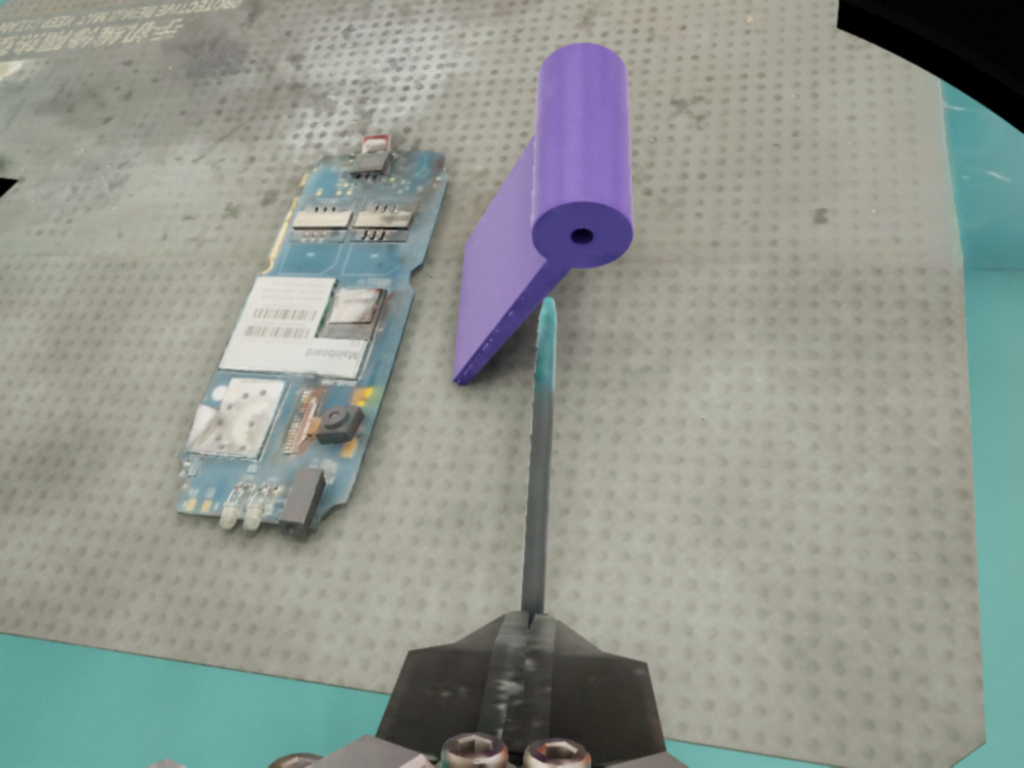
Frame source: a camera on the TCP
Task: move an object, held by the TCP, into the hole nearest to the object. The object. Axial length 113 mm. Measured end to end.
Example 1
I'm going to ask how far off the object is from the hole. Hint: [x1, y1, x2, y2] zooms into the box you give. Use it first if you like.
[420, 170, 730, 480]
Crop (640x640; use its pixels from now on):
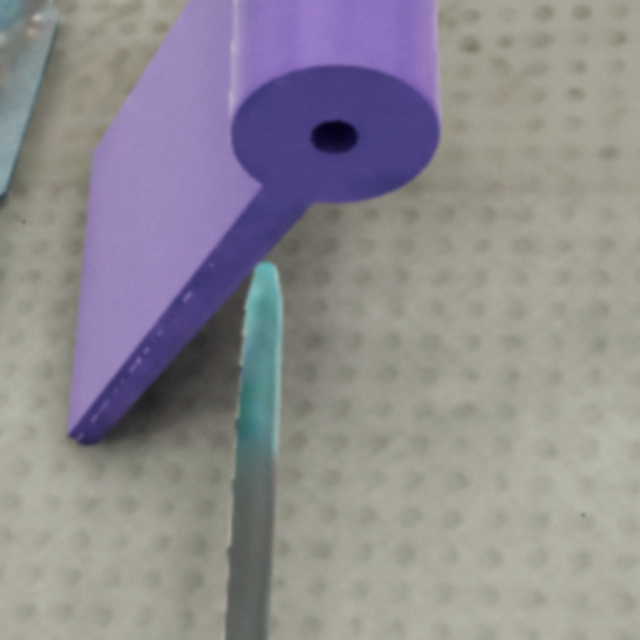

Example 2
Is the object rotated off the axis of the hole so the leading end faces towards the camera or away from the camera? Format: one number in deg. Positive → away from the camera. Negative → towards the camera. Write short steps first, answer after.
If it were straight, the object would be seen about 53° from end-on
It's seen about 54° from end-on
Its rear end leans 54 - 53 = 1° away from the camera, so its leading end points towards the camera
Answer: -1

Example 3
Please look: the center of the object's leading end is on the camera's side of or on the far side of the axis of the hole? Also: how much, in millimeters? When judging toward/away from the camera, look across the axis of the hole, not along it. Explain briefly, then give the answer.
Leading end at [265, 268], hole at [334, 137]
Gap along the axis ≈ 11.1 mm
Pushed straight in, it lands at [268, 174]
Its miss has a component of 38.0 px away from the camera
Scale that way ≈ 7.05 px/mm
Offset = 38.0 / 7.05 = 5.4 mm
Answer: 5.4 mm to the far side

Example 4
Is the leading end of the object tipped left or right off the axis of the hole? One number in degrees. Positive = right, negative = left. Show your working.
Leading end at [265, 268]
30 mm back along its center line: [250, 560]
If it were straight, that would be at [258, 558]
The difference has a component of 8.1 px left
At about 12.04 px/mm, that's 8.1 / 12.04 = 0.7 mm
Its rear end leans asin(0.7 / 30) = 1° that way, so its leading end points right
Answer: 1
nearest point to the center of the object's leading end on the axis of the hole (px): [334, 232]
